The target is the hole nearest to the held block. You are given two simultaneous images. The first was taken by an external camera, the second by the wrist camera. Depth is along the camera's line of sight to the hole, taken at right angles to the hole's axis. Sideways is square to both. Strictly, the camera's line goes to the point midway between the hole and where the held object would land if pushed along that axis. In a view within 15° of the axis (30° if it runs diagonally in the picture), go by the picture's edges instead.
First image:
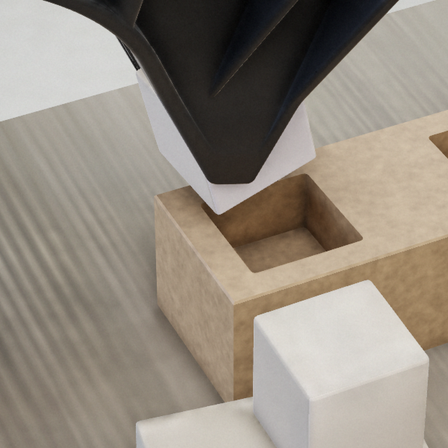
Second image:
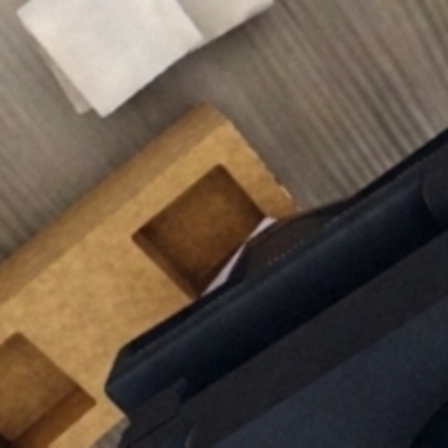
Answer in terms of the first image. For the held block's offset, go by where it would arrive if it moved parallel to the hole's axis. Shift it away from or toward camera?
Toward
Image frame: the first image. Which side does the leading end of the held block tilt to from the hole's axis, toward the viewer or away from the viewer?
away
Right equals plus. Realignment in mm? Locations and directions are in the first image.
11 mm
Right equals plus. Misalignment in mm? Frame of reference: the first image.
-11 mm
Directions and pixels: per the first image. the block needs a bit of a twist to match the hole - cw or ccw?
cw
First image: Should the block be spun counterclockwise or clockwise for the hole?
Clockwise
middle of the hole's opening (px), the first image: (281, 221)
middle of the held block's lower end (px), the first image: (237, 153)
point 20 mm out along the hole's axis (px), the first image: (282, 156)
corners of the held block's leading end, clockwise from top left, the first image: (157, 149), (255, 92), (318, 157), (217, 217)
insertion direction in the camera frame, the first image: [-0.01, 0.78, 0.63]
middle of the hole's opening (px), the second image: (210, 237)
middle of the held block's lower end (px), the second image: (269, 293)
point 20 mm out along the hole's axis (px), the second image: (226, 265)
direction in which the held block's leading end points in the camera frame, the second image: [-0.45, 0.07, 0.89]
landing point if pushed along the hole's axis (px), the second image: (261, 281)
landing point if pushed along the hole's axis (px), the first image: (237, 180)
